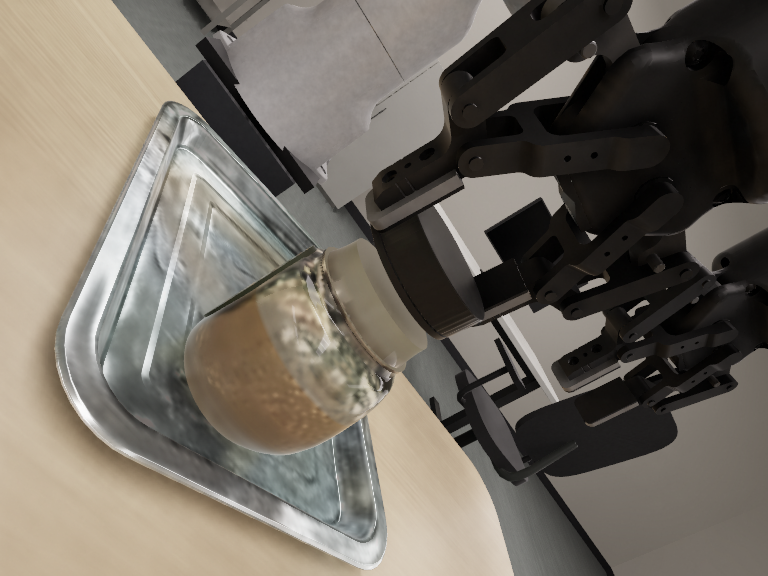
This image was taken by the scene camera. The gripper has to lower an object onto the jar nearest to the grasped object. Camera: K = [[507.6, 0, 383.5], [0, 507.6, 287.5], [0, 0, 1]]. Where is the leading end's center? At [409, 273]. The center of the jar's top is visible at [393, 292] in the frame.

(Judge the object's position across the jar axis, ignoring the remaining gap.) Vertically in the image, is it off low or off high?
High
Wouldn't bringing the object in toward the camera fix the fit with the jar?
Yes
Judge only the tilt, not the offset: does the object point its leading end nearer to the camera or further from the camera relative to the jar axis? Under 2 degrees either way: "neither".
Further
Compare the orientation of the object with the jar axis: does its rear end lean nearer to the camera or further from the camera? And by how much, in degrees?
Nearer, 5 degrees
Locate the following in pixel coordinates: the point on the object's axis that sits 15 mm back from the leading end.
[440, 257]
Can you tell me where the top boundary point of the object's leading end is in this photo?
[375, 208]
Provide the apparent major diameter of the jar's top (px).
128 px
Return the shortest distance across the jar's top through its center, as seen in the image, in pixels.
27 px
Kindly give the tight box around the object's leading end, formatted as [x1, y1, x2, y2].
[369, 208, 445, 340]
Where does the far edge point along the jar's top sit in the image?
[403, 285]
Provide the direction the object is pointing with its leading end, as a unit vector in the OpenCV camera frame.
[-0.84, 0.44, 0.30]
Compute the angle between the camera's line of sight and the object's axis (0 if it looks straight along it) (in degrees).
76 degrees
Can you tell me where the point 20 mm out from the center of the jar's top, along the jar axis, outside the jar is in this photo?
[433, 268]
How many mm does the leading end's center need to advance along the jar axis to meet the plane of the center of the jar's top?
9.6 mm
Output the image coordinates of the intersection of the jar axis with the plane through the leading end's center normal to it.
[412, 281]
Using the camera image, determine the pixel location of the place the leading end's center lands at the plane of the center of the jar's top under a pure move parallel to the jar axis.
[391, 284]
